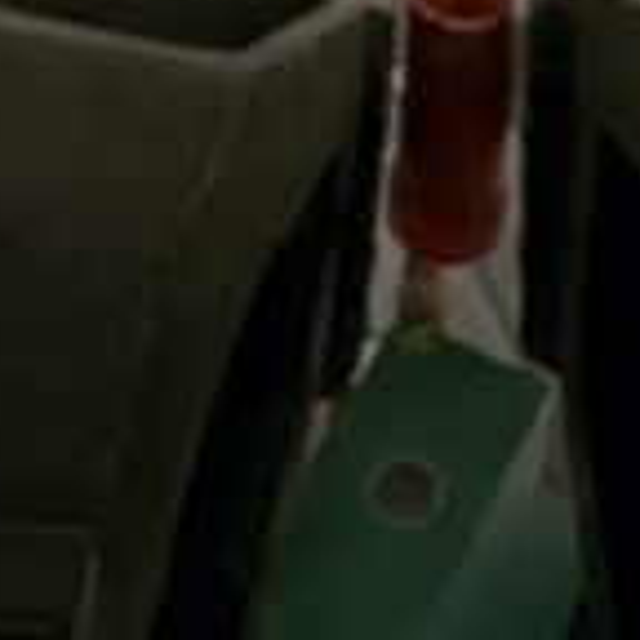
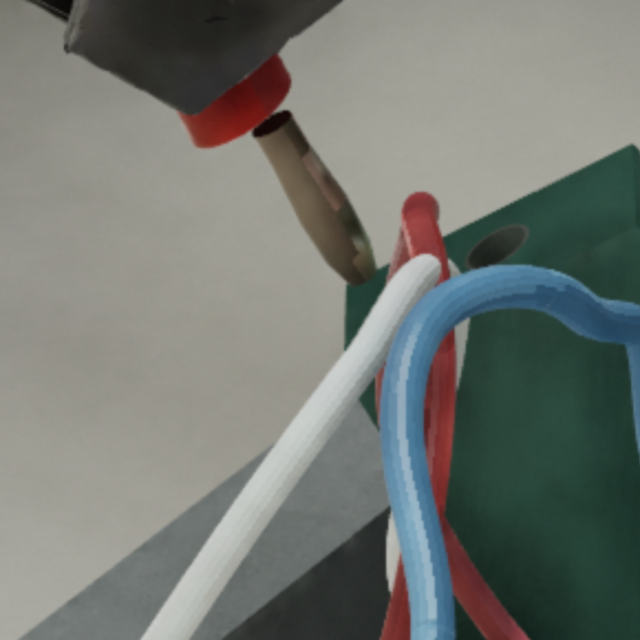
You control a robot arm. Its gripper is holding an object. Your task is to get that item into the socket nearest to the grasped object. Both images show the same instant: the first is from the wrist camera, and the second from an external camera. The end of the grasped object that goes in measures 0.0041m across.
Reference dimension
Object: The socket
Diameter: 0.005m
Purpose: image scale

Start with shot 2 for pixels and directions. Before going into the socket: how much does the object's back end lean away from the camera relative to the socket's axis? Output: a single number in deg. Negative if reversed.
1
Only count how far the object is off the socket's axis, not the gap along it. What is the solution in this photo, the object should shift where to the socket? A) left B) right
B
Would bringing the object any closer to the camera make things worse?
Yes
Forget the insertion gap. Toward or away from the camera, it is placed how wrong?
Too much toward the camera
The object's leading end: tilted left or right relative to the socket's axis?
Left
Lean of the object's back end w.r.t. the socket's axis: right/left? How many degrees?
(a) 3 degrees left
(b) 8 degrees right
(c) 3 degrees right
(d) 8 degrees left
c
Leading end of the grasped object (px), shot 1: [418, 342]
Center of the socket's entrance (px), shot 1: [405, 490]
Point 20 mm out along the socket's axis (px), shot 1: [415, 350]
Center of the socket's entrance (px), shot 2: [496, 247]
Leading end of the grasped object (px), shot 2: [363, 277]
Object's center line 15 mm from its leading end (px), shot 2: [272, 117]
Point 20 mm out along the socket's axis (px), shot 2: [368, 42]
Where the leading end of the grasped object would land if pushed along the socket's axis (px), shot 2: [392, 323]
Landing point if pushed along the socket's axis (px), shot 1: [415, 372]
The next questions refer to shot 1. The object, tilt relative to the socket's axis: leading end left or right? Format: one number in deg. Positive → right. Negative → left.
0
